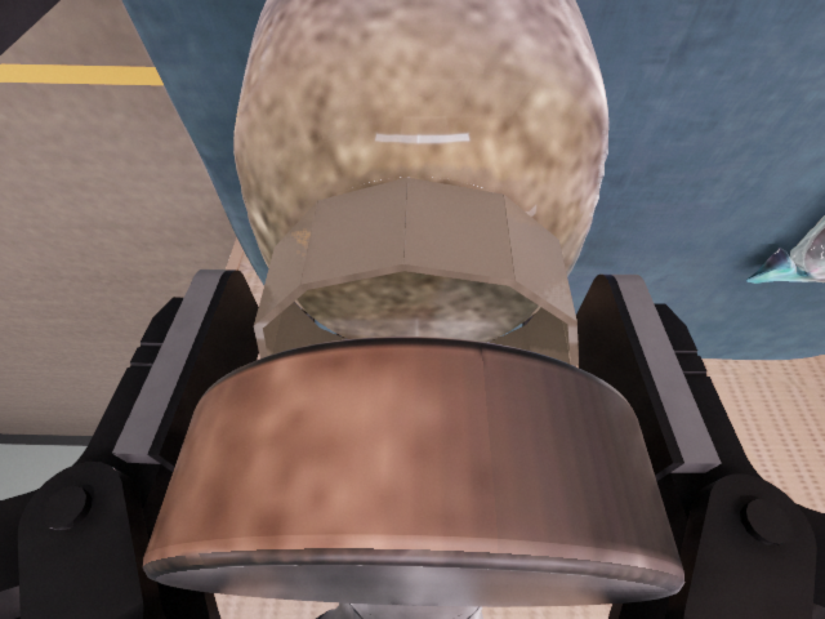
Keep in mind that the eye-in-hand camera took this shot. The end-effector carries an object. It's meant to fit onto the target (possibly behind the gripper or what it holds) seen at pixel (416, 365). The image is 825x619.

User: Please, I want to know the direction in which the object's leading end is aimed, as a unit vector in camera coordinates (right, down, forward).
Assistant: [0.02, -0.80, 0.60]
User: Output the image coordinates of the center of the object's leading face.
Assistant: (414,443)
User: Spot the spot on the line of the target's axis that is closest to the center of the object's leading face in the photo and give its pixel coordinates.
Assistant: (414,448)
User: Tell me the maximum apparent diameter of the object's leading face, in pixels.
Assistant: 436 px
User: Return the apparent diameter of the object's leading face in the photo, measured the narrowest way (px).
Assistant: 164 px
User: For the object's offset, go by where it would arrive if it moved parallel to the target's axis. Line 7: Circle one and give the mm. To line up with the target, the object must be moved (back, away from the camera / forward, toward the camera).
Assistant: Back, away from the camera, 3.0 mm
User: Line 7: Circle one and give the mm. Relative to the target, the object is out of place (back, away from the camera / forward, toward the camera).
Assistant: Forward, toward the camera, 3.0 mm
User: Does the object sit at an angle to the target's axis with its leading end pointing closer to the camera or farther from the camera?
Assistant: Farther
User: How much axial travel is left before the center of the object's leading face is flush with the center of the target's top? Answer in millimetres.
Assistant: 15.2 mm
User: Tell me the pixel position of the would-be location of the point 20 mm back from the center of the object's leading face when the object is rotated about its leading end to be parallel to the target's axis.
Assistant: (411,591)
